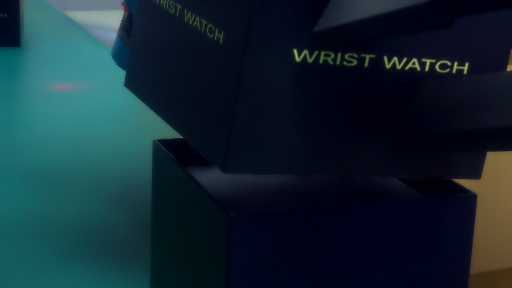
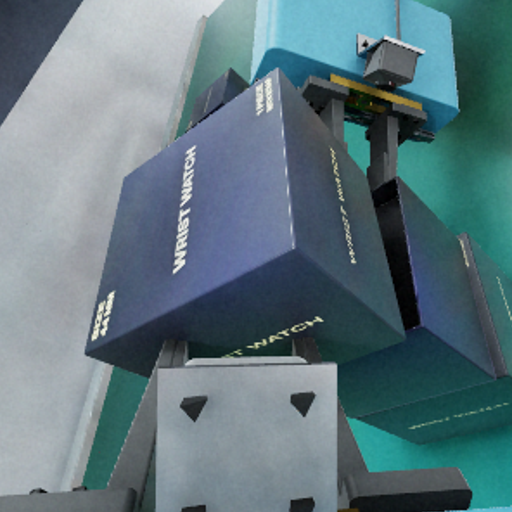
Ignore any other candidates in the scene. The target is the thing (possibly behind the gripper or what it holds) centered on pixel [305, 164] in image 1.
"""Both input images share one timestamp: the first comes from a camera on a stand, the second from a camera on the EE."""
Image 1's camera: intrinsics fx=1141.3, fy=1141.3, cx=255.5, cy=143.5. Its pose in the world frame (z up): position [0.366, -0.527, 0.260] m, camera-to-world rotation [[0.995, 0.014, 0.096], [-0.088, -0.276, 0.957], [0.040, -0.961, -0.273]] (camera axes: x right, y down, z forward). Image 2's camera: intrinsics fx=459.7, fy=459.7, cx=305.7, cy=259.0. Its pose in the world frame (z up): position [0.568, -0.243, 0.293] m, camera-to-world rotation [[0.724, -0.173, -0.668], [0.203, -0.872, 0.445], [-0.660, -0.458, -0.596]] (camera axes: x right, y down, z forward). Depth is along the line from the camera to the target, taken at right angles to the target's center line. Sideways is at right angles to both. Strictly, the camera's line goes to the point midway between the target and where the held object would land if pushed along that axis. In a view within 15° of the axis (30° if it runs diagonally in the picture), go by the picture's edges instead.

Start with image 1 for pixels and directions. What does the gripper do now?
Swing the grasped component's rear end 7° left, pivoting on its leading end. Twist it 4° clockwise, as seen from its rear end. Shift the grasped component 4.7 mm right and 11.8 mm away from the camera. Then guide it straight on.
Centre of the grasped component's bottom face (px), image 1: [293, 131]
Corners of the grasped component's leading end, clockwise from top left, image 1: [122, 86], [345, 99], [482, 180], [223, 174]
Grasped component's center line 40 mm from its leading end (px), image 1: [315, 15]
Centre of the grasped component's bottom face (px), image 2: [298, 286]
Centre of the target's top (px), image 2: [332, 277]
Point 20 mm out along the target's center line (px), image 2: [306, 259]
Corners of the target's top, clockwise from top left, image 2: [273, 245], [398, 173], [425, 327], [265, 385]
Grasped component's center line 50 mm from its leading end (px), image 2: [227, 233]
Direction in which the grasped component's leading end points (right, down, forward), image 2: [0.56, 0.46, 0.68]
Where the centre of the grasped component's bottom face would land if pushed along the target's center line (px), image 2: [319, 299]
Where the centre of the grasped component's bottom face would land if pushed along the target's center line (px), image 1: [291, 173]
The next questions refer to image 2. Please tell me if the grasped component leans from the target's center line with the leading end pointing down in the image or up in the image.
Down
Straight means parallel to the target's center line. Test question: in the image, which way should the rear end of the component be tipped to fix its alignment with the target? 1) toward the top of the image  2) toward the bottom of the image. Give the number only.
2
